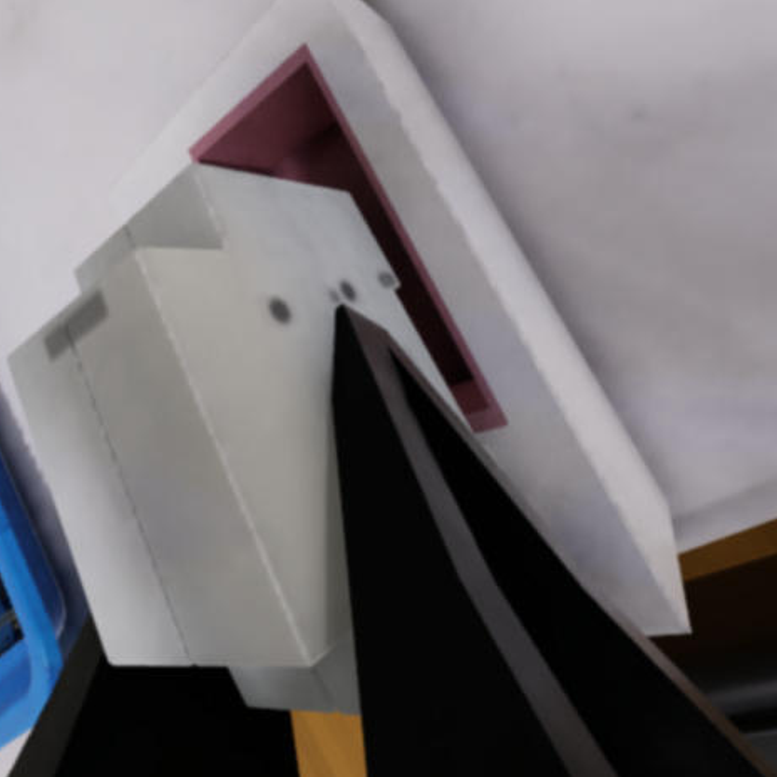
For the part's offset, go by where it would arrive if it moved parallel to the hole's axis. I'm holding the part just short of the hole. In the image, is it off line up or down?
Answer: down

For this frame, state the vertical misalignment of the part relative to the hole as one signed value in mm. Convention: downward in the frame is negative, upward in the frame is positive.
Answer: -24.4 mm

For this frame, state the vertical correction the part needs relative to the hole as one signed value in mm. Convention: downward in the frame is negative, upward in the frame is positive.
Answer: +24.4 mm

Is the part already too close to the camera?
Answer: Yes
